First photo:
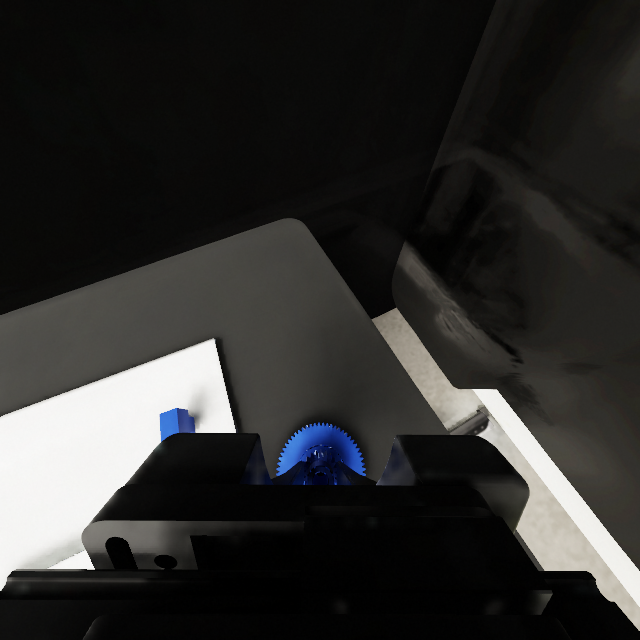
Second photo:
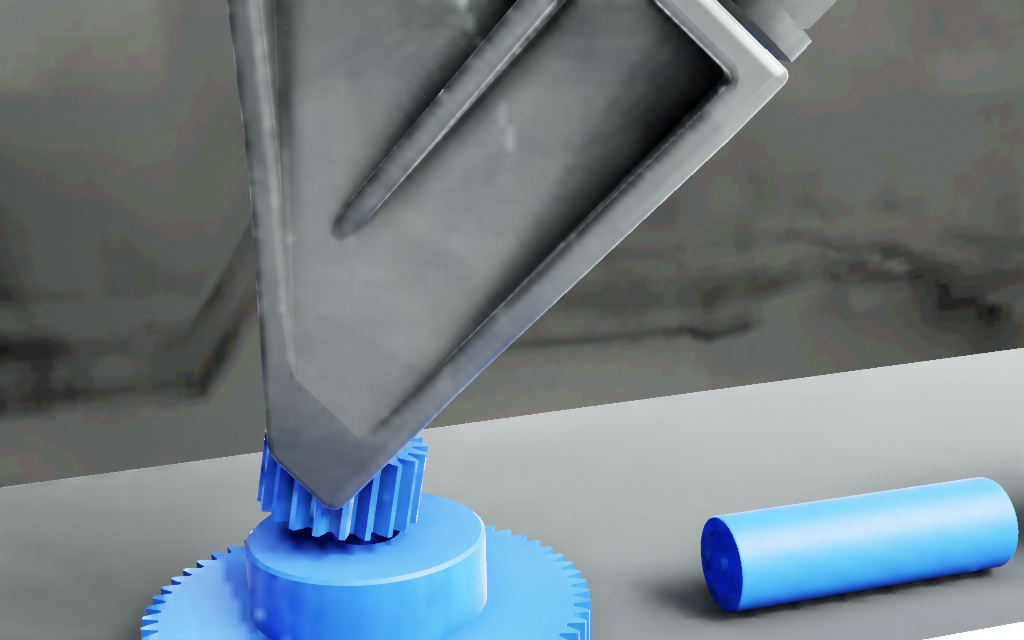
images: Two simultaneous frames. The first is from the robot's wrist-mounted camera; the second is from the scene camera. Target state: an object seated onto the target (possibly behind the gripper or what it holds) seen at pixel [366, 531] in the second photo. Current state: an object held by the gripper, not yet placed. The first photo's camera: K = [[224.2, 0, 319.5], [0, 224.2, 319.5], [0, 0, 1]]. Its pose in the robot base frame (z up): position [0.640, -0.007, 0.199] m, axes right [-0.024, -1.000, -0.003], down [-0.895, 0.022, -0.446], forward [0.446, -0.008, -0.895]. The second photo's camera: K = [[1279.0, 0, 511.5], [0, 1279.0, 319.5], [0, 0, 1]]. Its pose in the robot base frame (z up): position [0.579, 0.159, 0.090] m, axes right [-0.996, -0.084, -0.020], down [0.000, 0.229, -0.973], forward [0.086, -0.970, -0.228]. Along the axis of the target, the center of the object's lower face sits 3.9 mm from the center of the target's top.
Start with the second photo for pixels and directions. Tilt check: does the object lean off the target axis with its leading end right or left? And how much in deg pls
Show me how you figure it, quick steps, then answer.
Leading end at (338, 506)
10 mm back along its center line: (347, 439)
If it were straight, that would be at (334, 438)
The difference has a component of 12.6 px right
At about 7.31 px/mm, that's 12.6 / 7.31 = 1.7 mm
Its rear end leans asin(1.7 / 10) = 10° that way, so its leading end points left
=> Left, 10°
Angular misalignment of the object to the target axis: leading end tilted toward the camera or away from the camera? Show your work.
Leading end at (338, 506)
10 mm back along its center line: (347, 439)
If it were straight, that would be at (334, 438)
The difference has a component of 0.7 px toward the camera
At about 2.27 px/mm, that's 0.7 / 2.27 = 0.3 mm
Its rear end leans asin(0.3 / 10) = 2° that way, so its leading end points away from the camera
=> Away
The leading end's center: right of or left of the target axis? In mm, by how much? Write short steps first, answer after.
Leading end at (338, 506), target at (366, 531)
Gap along the axis ≈ 3.9 mm
Pushed straight on, it lands at (339, 532)
Its miss has a component of 26.4 px left
Scale that way ≈ 7.17 px/mm
Offset = 26.4 / 7.17 = 3.7 mm
=> Left, 3.7 mm
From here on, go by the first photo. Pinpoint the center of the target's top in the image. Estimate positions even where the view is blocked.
(321, 474)
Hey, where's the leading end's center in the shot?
(320, 468)
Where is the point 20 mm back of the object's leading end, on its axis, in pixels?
(320, 481)
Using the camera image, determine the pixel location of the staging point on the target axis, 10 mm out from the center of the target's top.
(321, 477)
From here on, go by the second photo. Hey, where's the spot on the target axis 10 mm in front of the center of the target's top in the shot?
(362, 464)
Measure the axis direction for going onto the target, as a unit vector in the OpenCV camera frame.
[0.02, 0.97, 0.23]
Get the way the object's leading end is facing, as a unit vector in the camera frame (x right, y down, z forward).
[-0.16, 0.96, 0.23]
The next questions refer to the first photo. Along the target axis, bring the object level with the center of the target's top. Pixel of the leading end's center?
(320, 467)
